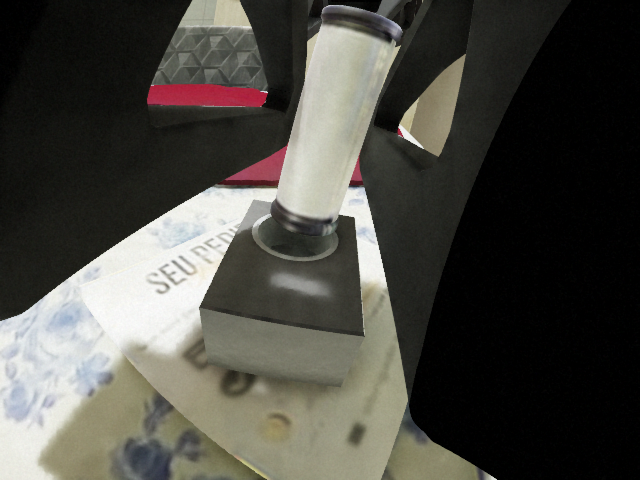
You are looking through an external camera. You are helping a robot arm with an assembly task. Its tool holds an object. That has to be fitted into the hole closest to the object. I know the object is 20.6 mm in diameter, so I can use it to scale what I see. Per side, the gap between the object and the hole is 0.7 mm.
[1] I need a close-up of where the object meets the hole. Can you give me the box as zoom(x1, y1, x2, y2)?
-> zoom(60, 0, 400, 340)
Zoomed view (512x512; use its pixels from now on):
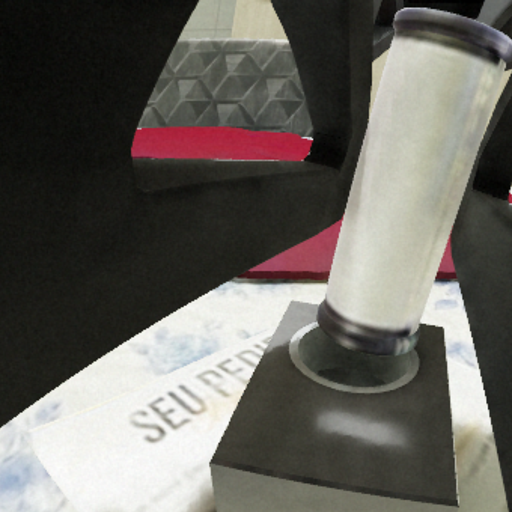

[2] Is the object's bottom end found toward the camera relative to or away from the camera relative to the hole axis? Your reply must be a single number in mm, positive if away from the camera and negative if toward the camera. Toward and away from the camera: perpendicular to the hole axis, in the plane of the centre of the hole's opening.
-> 5

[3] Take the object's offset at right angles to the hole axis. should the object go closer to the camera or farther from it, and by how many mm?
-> closer to the camera, 5 mm

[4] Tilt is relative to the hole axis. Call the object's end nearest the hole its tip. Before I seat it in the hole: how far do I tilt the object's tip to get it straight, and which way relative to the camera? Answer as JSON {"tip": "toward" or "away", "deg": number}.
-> {"tip": "away", "deg": 3}

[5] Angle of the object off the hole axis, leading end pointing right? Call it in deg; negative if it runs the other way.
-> -5

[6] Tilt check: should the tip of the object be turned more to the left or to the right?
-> right

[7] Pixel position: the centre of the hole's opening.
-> (354, 351)

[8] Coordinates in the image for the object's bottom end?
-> (366, 329)

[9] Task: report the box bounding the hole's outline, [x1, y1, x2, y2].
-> [298, 322, 410, 387]

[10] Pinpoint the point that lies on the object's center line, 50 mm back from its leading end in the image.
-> (441, 75)

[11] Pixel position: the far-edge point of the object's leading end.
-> (370, 307)

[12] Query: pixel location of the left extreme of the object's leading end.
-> (316, 316)

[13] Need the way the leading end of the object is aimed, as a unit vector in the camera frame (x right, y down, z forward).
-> [-0.27, 0.82, 0.50]

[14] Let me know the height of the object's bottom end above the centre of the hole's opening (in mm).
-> 2 mm

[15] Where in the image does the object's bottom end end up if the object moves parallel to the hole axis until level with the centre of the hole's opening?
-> (365, 339)

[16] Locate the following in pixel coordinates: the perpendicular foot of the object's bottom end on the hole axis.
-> (356, 341)
